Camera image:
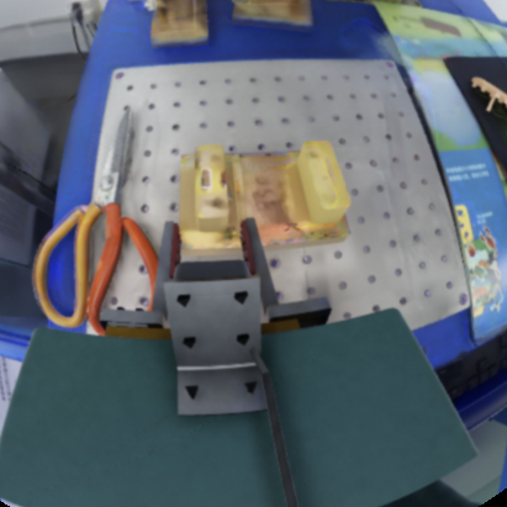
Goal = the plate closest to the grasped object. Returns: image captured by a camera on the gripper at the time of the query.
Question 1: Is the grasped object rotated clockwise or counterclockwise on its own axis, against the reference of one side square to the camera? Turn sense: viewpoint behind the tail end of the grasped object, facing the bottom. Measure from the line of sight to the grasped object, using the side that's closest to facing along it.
Counterclockwise
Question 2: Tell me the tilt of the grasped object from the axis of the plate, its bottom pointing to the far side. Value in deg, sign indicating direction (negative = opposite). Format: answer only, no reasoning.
-13
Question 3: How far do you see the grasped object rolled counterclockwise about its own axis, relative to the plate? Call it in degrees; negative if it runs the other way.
0
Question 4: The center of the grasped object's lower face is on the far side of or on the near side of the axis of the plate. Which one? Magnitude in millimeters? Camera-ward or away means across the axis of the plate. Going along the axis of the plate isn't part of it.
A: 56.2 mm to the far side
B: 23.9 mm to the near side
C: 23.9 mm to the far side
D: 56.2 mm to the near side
B
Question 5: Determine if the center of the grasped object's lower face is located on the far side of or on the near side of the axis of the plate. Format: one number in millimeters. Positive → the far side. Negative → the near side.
-23.9
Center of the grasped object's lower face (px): (260, 203)
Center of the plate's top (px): (279, 186)
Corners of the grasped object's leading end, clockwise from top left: (182, 163), (320, 158), (345, 242), (181, 256)
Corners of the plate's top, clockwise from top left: (112, 69), (393, 59), (471, 306), (86, 360)
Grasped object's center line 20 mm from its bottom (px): (263, 187)
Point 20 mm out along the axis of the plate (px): (283, 176)
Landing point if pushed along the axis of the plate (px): (258, 209)
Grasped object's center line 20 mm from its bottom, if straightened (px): (262, 193)
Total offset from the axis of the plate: 25.9 mm
